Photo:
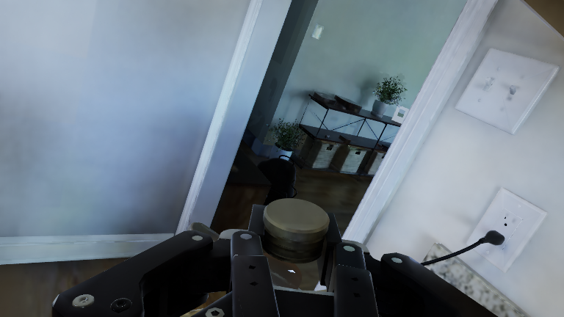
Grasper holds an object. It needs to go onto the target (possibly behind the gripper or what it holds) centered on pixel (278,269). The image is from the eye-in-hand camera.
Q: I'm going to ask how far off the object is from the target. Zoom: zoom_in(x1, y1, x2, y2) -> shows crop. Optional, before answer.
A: zoom_in(230, 177, 370, 317)
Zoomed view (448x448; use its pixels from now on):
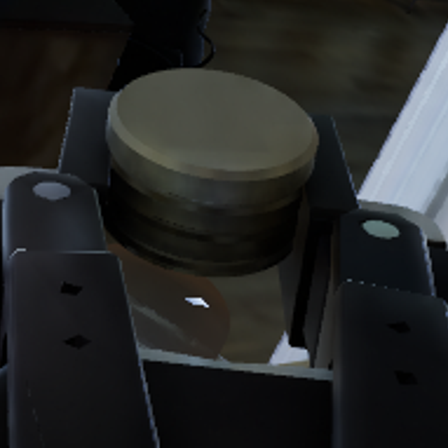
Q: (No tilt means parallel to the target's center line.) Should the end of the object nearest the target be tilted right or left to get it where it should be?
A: left
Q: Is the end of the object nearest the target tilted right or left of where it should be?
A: right
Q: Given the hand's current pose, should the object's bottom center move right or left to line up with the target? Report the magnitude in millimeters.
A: left, 0.4 mm
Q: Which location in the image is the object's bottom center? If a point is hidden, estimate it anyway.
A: [198, 212]
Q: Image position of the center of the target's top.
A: [156, 296]
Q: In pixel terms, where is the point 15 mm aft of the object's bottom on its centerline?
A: [212, 126]
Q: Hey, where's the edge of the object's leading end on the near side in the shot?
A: [172, 272]
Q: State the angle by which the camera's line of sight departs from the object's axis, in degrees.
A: 56°
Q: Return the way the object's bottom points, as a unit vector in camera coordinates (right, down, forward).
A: [-0.13, 0.93, 0.35]
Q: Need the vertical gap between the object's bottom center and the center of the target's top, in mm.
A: 16.4 mm
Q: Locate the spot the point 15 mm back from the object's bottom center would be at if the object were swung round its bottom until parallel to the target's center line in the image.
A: [236, 132]
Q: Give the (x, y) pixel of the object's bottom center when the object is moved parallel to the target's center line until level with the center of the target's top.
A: [159, 295]
